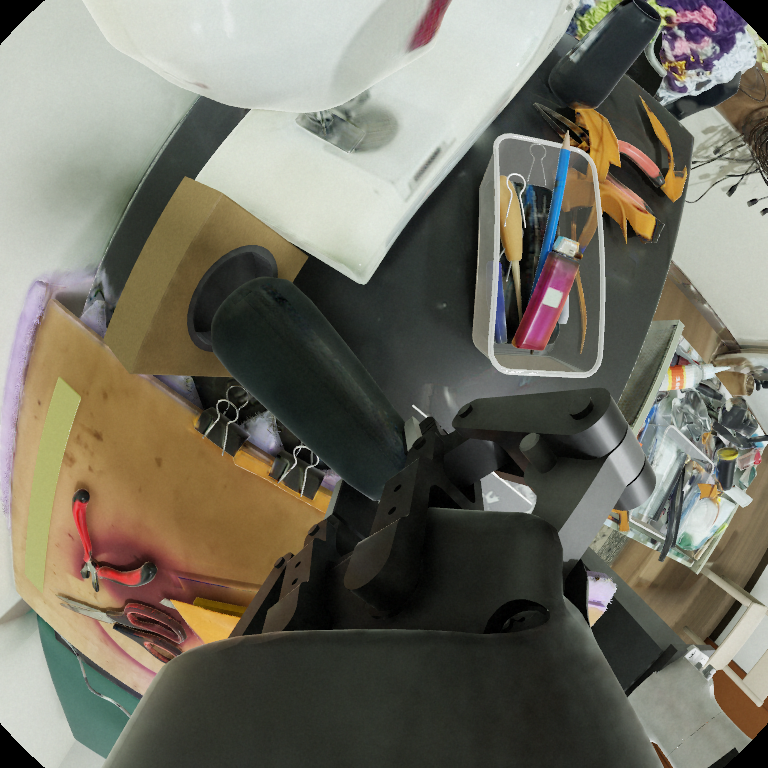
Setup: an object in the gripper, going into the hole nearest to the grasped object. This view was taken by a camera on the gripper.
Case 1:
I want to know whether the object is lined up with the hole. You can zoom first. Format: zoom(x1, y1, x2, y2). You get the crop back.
zoom(130, 200, 550, 620)
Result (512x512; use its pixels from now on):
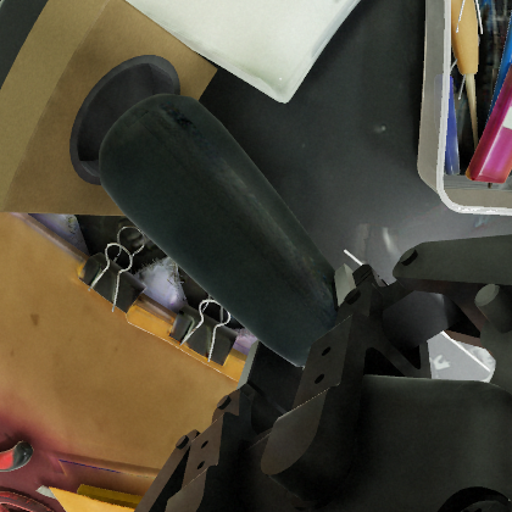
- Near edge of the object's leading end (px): (116, 116)
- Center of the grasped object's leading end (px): (138, 131)
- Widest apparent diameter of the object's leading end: 102 px
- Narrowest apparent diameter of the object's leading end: 46 px
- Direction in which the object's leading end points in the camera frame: [-0.69, -0.72, 0.05]

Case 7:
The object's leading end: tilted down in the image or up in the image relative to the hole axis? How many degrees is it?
11° up

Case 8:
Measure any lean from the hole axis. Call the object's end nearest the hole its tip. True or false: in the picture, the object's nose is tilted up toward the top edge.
True

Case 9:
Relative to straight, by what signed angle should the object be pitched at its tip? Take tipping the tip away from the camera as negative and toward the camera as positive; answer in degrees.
-9°

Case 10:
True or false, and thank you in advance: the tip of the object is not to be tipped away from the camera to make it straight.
False
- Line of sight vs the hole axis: 52°
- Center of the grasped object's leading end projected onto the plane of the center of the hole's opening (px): (128, 123)
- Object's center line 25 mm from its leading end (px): (175, 173)
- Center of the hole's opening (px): (128, 122)
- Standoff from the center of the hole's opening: 6.9 mm
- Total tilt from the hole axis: 14°
